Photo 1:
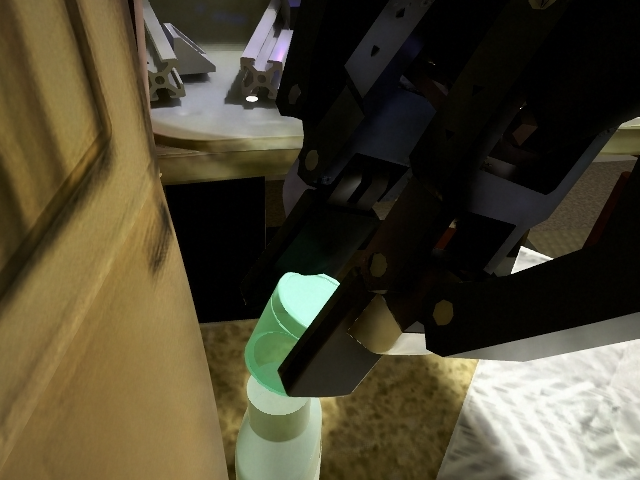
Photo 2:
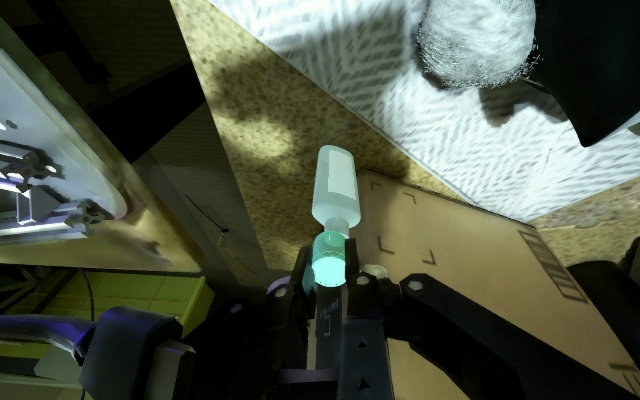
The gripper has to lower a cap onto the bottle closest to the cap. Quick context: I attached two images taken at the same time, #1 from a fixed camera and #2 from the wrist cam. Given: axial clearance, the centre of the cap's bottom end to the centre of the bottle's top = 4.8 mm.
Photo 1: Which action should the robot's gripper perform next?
Tilt the cap's back end 20.8° left and 2.8° toward the camera, pivoting on its leading end. Move the cap 1.0 mm left and 4.3 mm toward the camera. Then guide it straight on.
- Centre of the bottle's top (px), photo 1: (279, 387)
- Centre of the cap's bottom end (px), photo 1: (283, 363)
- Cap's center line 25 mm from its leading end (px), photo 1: (319, 301)
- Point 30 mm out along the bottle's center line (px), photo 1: (279, 312)
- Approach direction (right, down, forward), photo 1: [-0.04, 0.75, 0.66]
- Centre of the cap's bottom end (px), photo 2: (330, 244)
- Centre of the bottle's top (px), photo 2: (336, 240)
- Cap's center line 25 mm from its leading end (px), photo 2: (330, 272)
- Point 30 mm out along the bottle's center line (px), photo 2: (336, 283)
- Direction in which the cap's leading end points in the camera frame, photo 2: [0.05, -0.43, 0.90]
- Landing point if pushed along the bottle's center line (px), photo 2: (330, 238)
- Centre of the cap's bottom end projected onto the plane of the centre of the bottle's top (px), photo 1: (282, 374)
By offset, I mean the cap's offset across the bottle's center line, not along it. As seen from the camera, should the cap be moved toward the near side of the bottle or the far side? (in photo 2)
far
